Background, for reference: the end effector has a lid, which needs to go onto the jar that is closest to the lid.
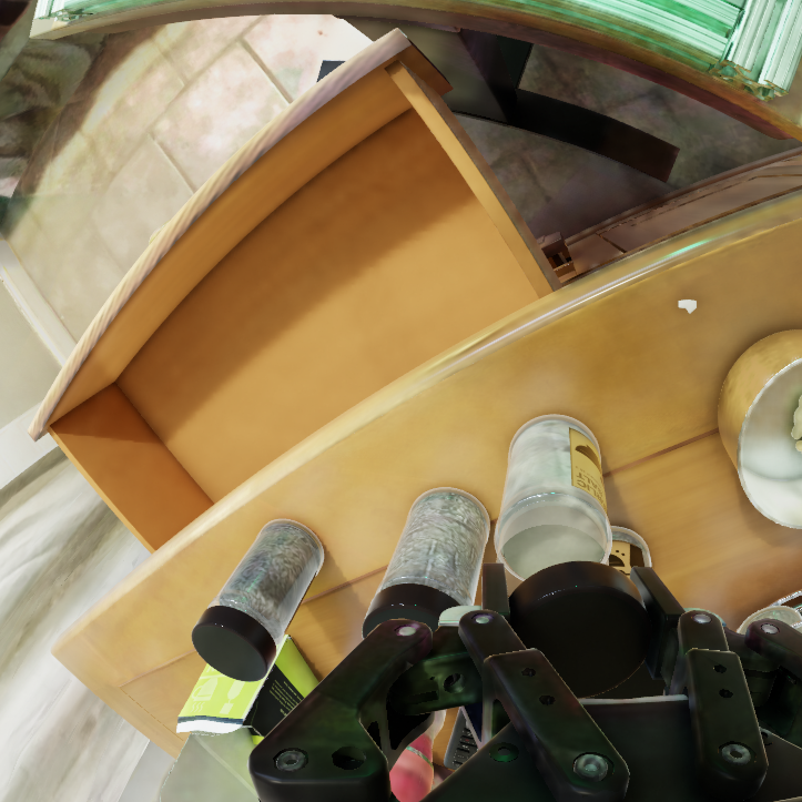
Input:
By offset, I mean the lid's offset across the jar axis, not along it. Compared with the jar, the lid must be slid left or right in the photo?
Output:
Left
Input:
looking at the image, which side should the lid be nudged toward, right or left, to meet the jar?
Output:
left
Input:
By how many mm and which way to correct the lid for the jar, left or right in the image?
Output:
7 mm left
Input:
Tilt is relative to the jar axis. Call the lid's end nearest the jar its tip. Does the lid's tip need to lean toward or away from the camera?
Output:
It needs to lean toward the camera.
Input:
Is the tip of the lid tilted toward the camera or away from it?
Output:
away
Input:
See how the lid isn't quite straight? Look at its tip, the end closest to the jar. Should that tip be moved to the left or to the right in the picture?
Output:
Right
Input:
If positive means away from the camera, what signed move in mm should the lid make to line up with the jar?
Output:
+1 mm
